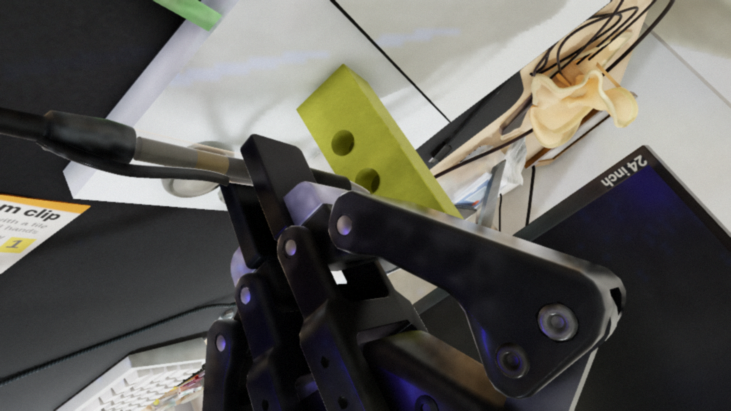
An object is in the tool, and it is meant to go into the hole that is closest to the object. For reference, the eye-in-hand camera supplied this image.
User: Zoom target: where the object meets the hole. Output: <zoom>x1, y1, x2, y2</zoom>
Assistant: <zoom>320, 150, 430, 260</zoom>
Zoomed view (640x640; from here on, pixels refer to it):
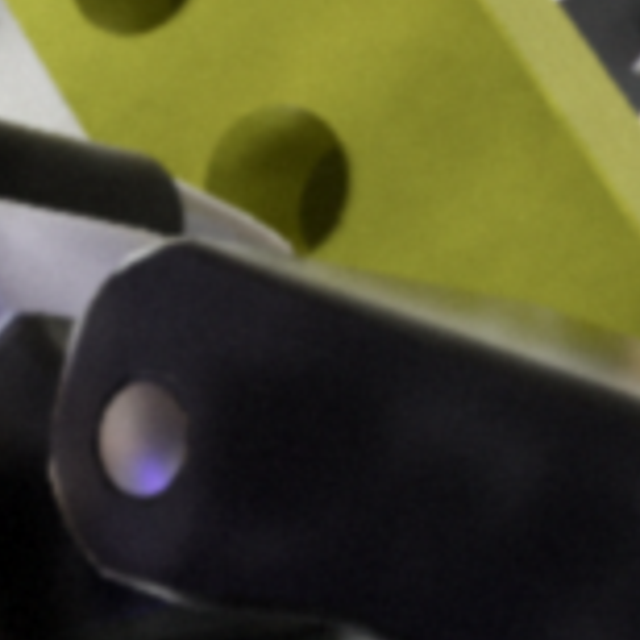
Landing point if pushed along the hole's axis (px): [288, 265]
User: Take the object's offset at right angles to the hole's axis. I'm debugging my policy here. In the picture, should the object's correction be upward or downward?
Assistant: Upward
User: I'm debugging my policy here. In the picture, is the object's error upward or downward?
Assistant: Downward
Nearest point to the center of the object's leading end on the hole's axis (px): [264, 181]
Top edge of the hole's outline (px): [294, 105]
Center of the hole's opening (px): [275, 184]
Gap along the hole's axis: 2 mm
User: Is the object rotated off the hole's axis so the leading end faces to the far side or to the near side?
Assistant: Near side
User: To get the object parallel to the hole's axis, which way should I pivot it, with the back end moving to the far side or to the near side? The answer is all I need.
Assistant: Near side
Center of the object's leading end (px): [277, 263]
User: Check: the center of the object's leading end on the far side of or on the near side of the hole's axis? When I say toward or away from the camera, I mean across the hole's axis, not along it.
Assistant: Near side
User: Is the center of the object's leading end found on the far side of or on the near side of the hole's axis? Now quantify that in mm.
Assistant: Near side, 3 mm
